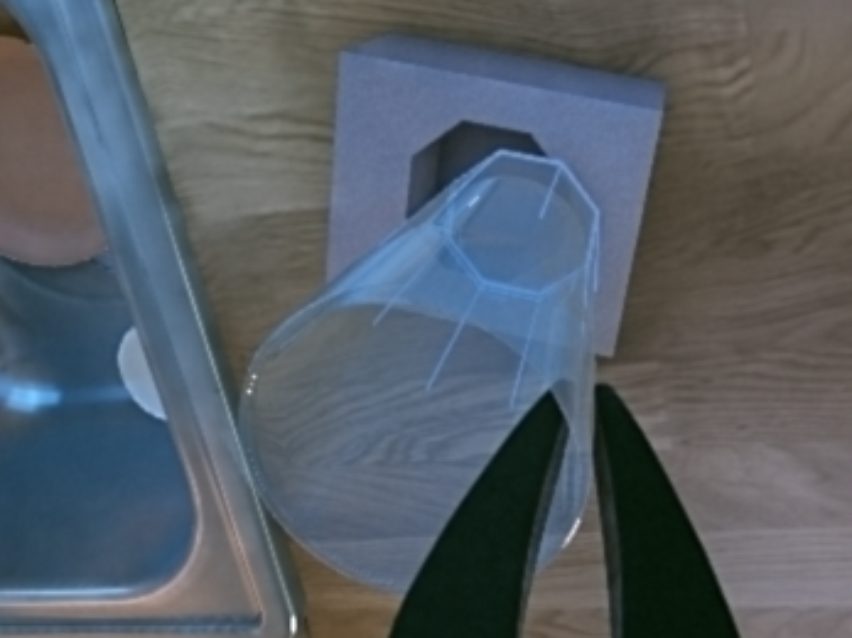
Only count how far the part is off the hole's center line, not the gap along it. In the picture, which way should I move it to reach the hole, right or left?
left
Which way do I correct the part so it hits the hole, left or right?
left
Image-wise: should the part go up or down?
Up
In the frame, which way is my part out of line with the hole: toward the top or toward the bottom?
bottom
